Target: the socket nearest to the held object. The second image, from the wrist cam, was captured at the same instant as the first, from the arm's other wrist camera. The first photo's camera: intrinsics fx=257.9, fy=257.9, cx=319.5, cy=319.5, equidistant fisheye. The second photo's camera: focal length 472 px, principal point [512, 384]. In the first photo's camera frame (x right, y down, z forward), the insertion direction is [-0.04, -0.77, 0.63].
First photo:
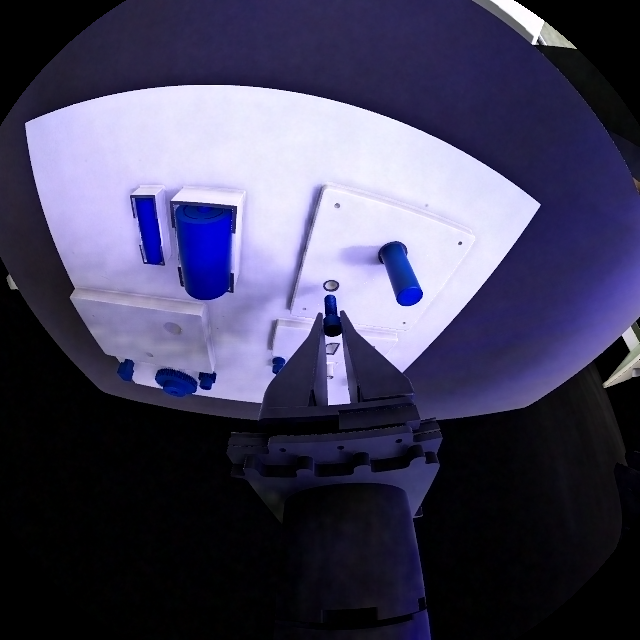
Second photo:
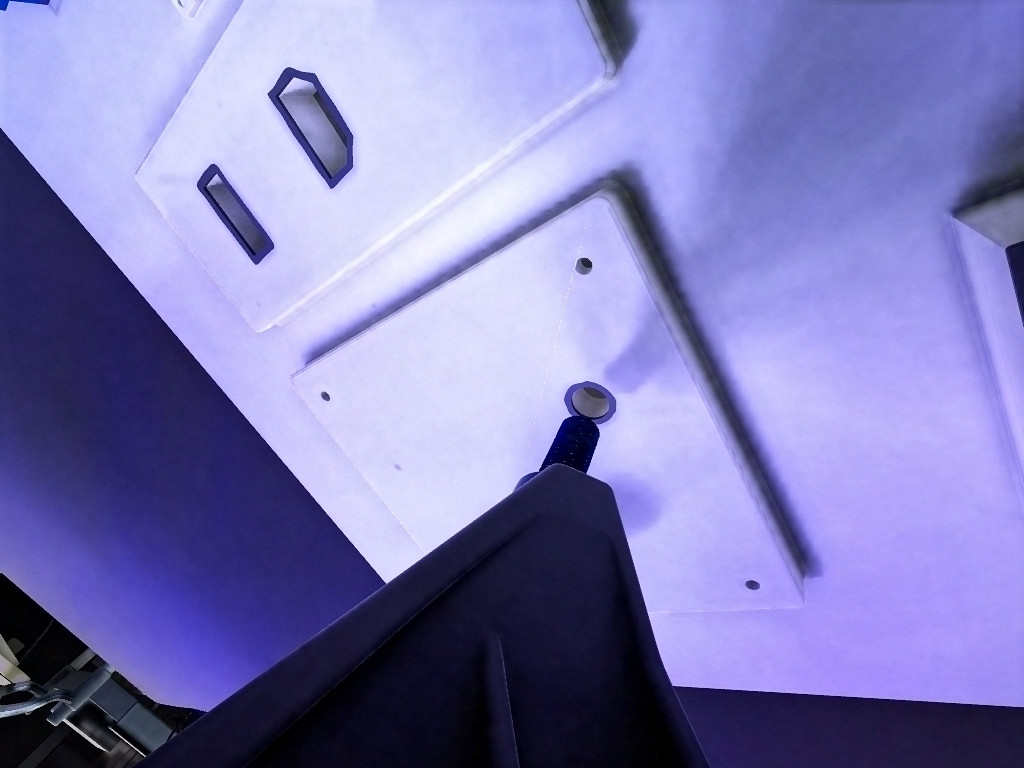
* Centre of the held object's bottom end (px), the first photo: [330, 298]
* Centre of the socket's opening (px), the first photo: [331, 285]
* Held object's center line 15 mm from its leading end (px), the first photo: [331, 314]
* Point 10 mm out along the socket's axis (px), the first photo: [332, 295]
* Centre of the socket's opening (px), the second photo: [589, 403]
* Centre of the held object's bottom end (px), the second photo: [580, 430]
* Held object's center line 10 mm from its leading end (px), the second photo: [566, 461]
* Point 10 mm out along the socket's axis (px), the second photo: [578, 429]
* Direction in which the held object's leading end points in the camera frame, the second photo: [0.37, -0.52, 0.77]
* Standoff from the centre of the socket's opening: 12 mm
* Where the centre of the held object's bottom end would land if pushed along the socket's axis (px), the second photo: [594, 399]
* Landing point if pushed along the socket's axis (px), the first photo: [328, 286]

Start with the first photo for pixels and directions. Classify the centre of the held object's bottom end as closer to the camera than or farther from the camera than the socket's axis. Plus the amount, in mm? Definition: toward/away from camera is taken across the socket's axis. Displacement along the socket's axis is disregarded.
0 mm

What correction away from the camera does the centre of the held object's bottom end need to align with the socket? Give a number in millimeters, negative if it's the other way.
0

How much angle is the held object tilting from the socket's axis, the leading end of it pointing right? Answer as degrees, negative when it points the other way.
-1

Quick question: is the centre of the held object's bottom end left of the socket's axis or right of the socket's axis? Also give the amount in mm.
2 mm left

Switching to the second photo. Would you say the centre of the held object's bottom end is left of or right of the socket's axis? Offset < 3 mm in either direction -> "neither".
neither

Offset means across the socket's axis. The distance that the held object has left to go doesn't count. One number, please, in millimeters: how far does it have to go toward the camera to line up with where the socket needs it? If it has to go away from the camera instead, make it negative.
-2 mm

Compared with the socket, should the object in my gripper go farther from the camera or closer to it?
It should go farther from the camera.
